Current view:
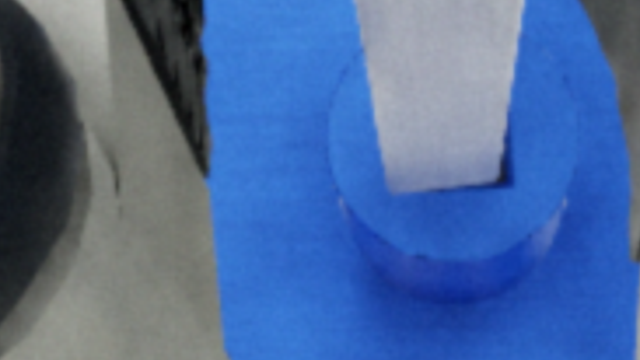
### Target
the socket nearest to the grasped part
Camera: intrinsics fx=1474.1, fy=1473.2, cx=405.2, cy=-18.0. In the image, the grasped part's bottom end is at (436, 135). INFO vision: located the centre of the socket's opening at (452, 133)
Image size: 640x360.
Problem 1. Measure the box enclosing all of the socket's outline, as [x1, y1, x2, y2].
[396, 79, 509, 188]

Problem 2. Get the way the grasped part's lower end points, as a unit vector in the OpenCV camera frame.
[0.03, 0.35, 0.94]

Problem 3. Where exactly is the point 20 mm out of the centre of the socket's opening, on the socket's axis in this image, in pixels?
(452, 93)

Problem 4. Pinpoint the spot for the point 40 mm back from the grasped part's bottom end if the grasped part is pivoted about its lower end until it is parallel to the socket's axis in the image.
(433, 36)

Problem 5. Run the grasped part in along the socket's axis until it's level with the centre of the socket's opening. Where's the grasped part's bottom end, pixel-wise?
(438, 168)

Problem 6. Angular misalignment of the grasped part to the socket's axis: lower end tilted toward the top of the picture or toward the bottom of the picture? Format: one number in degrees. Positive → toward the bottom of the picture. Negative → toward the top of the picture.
0.0

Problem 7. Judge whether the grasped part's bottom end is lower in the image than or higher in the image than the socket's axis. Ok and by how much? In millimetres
Lower, 5.0 mm
